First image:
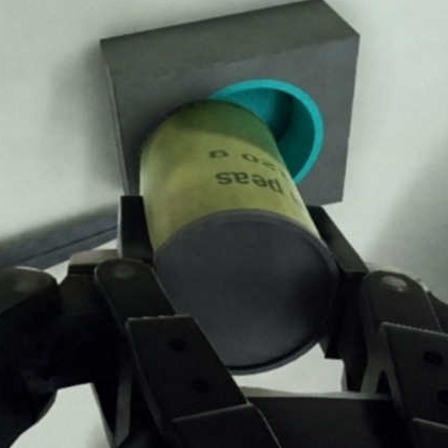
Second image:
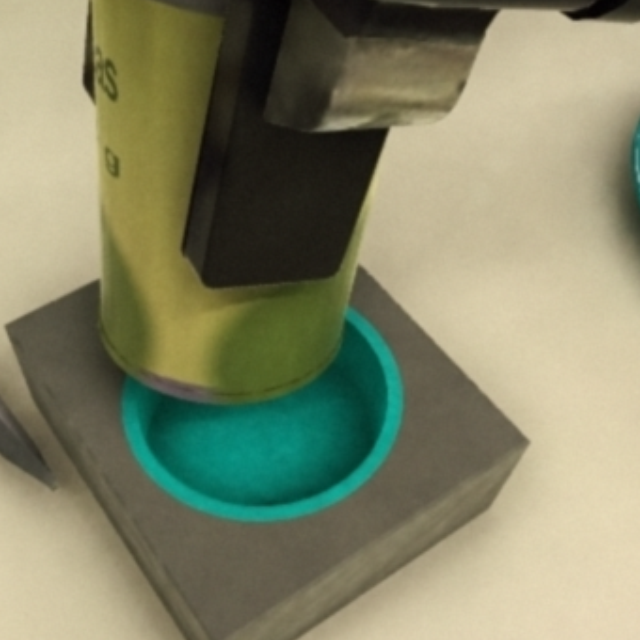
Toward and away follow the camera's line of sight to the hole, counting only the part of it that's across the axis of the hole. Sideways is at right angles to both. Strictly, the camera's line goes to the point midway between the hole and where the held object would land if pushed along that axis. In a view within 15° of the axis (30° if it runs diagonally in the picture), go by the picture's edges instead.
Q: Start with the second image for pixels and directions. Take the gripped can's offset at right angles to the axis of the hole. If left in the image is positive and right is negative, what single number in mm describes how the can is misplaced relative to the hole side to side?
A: +7 mm
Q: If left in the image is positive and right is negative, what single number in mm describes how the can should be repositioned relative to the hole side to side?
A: -7 mm
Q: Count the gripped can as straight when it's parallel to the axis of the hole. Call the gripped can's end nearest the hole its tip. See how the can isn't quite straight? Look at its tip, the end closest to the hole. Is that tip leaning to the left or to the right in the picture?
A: Left
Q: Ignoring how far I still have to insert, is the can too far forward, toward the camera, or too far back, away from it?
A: It's too far back.
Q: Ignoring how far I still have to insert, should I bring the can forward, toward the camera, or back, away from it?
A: I should bring it forward.
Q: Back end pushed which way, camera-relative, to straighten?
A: Toward the camera.
